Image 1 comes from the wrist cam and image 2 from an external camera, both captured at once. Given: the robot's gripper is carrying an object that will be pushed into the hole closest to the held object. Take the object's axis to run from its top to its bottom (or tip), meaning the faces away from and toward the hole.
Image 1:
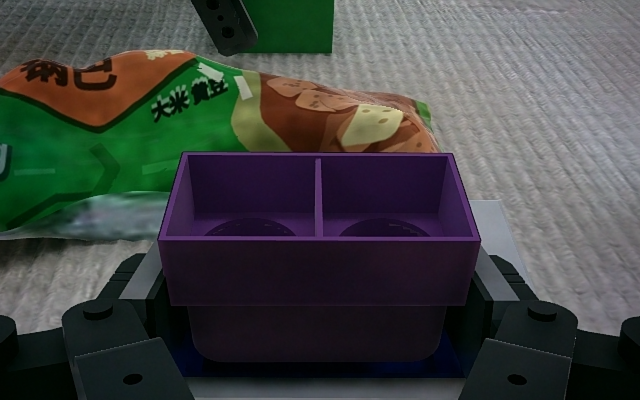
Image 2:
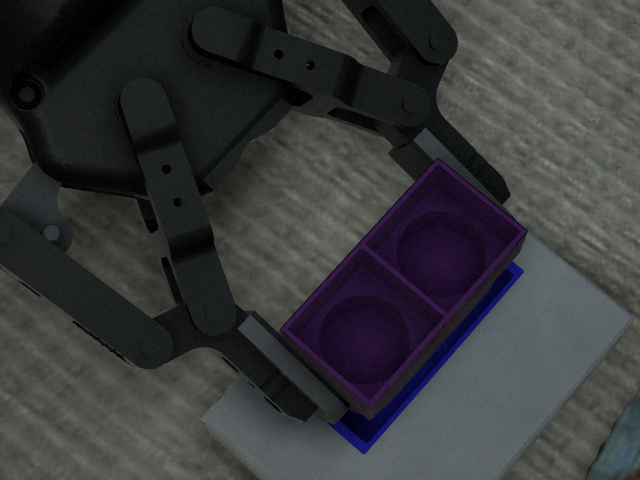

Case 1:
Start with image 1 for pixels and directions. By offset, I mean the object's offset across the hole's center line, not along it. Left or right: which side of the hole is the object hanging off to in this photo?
left
